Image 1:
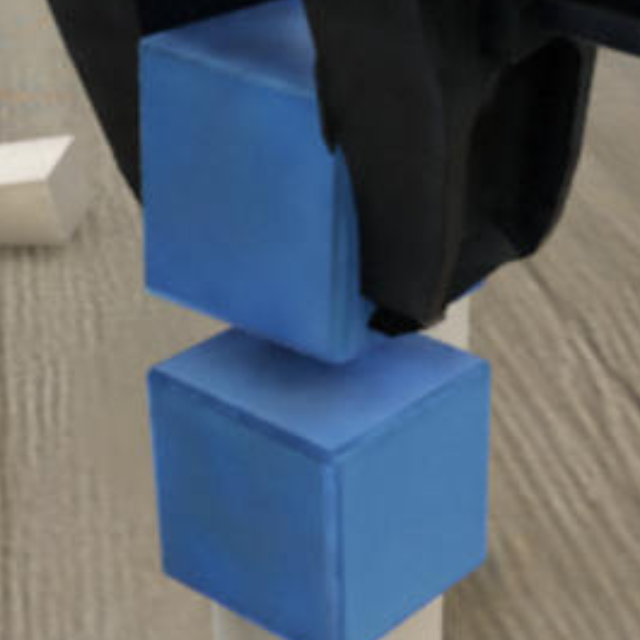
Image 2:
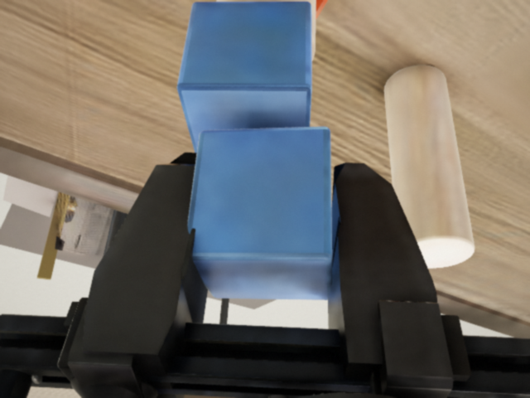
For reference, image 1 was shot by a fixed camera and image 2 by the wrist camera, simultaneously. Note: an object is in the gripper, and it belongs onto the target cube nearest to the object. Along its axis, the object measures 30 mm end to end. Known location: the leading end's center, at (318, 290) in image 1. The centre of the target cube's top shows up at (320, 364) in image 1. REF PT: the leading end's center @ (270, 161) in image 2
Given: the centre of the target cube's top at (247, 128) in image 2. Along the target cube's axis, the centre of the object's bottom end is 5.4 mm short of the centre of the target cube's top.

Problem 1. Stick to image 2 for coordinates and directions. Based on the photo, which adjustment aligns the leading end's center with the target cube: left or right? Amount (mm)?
left, 6.0 mm
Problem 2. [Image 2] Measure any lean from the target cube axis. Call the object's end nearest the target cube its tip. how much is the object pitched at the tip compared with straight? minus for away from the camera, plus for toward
+4°
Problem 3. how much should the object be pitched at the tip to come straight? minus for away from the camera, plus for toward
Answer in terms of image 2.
-4°
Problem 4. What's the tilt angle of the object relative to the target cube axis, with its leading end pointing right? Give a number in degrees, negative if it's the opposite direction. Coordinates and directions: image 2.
0
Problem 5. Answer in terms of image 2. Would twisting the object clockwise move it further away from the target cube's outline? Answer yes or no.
No
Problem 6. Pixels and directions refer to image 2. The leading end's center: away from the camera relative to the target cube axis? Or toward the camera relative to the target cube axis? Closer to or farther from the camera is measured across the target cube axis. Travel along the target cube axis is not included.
away
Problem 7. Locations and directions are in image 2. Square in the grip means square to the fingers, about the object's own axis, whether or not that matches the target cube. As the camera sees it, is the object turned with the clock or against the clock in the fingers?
against
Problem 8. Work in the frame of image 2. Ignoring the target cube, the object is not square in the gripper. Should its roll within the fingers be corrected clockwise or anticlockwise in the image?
Clockwise
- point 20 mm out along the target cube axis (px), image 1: (315, 204)
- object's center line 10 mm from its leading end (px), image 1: (320, 211)
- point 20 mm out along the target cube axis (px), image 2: (241, 200)
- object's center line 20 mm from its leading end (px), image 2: (266, 237)
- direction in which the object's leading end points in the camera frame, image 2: [0.05, -0.89, 0.45]
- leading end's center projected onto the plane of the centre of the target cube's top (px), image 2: (271, 143)
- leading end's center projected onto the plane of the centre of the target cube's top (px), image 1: (319, 331)
